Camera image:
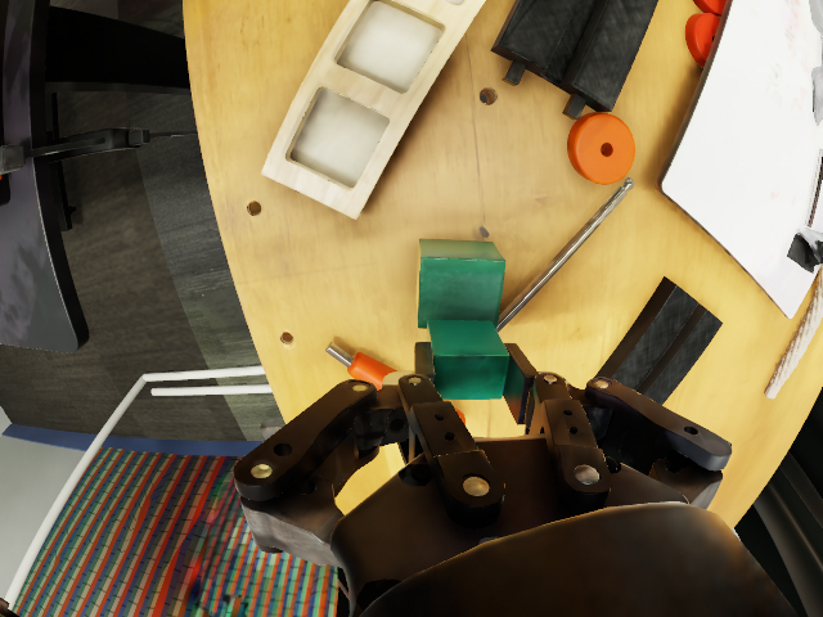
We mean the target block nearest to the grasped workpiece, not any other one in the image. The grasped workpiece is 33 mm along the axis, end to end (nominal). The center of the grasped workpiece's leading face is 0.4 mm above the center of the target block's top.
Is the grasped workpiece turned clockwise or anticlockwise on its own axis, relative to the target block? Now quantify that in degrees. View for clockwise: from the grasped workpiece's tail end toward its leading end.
anticlockwise, 1 degree
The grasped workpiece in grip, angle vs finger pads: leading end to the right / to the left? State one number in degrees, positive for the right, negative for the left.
0
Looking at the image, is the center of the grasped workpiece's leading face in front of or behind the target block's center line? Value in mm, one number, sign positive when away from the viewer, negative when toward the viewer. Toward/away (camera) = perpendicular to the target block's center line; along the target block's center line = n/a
23.1
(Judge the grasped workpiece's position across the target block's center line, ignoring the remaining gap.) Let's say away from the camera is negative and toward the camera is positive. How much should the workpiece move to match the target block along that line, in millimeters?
+23.1 mm
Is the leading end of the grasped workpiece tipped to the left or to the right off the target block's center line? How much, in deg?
0 degrees
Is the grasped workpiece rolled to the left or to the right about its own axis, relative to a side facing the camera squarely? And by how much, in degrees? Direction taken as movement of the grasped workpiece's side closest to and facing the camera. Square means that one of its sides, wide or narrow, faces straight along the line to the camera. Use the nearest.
right, 15 degrees
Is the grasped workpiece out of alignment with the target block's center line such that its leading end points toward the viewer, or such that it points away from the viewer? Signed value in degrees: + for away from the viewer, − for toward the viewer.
-1
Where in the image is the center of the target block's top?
[461, 295]
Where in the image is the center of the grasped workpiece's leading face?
[458, 340]
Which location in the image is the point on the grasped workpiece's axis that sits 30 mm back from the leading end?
[465, 377]
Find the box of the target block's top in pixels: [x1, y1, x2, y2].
[416, 256, 507, 331]
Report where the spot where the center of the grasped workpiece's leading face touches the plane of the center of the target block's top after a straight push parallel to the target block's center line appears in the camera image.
[457, 340]
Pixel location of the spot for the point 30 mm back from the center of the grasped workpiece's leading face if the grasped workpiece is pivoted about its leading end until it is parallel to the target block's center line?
[465, 376]
